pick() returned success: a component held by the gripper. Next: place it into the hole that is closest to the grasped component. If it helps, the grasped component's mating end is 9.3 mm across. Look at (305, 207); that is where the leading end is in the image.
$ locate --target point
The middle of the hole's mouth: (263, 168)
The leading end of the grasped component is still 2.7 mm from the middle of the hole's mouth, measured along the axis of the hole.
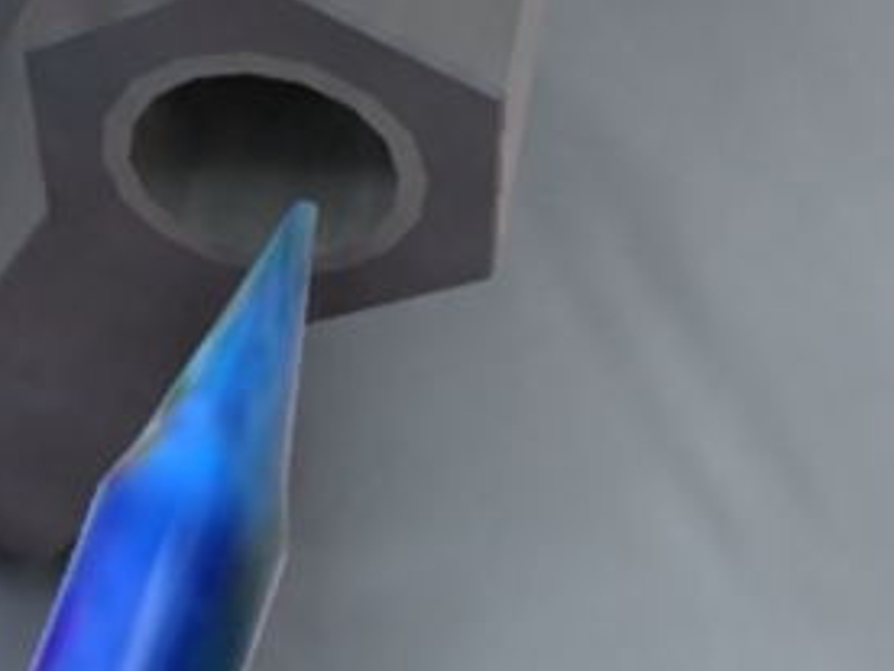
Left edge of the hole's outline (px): (128, 138)
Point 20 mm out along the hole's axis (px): (186, 493)
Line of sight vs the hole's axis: 51°
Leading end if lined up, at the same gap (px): (253, 210)
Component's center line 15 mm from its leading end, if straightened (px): (250, 452)
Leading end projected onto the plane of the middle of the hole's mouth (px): (315, 165)
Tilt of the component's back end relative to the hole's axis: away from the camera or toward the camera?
Away
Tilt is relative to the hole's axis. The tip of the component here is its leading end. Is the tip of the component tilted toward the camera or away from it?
toward
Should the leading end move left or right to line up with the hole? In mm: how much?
3 mm left
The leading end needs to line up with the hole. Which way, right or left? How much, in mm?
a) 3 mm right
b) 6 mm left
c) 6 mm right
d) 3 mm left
d
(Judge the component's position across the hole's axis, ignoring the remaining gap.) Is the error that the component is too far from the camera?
No
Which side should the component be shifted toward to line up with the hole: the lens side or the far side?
the far side
